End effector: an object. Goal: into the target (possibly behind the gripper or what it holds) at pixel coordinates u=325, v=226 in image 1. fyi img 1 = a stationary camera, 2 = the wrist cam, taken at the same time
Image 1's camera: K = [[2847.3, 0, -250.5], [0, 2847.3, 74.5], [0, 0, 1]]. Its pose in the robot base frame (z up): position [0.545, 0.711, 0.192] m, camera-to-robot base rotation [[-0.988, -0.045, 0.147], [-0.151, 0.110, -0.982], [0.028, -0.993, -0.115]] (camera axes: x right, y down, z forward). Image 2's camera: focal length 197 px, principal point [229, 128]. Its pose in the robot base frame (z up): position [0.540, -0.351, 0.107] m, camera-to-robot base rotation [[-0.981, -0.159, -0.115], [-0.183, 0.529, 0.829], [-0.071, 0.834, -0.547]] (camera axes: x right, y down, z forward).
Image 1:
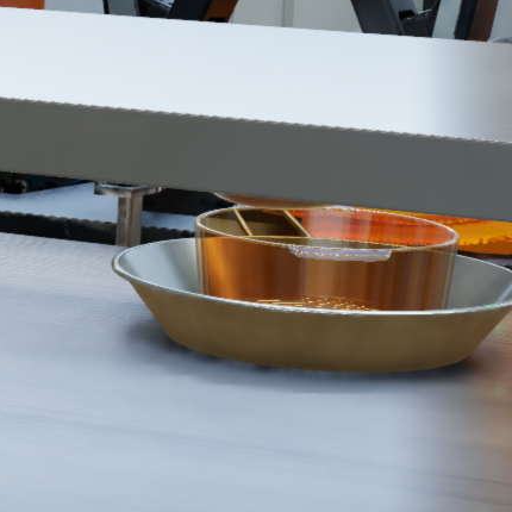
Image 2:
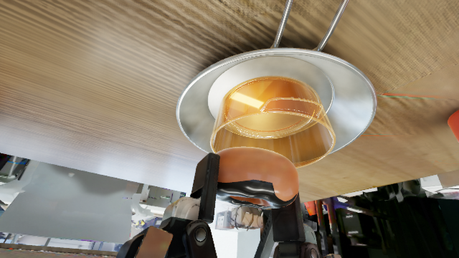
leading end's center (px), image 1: [285, 194]
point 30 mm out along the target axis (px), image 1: [330, 136]
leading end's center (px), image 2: [251, 158]
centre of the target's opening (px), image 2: [269, 148]
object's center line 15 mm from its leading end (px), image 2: [249, 180]
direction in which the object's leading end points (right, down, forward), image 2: [0.12, -0.89, 0.44]
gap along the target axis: 0.0100 m
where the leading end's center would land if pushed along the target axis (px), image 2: [251, 145]
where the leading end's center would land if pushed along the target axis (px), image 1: [283, 224]
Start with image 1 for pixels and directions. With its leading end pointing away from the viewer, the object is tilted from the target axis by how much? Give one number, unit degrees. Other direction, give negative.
7
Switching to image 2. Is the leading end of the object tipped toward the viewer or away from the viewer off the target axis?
toward
